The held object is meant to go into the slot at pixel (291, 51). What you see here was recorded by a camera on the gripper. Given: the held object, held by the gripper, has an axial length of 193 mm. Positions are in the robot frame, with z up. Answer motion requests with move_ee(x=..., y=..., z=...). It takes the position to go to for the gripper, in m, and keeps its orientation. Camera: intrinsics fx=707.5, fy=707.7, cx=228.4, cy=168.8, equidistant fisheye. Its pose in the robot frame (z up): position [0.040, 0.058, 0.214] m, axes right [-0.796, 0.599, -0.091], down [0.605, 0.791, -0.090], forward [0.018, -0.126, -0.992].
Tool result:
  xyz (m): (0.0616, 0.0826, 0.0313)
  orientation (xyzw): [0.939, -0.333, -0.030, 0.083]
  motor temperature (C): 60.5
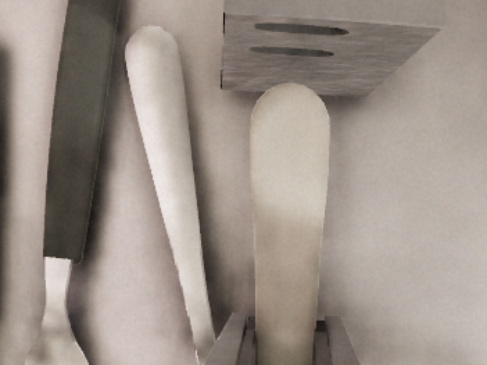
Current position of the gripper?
(0.0616, 0.0826, 0.0313)
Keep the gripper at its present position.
move_ee(x=0.0616, y=0.0826, z=0.0313)
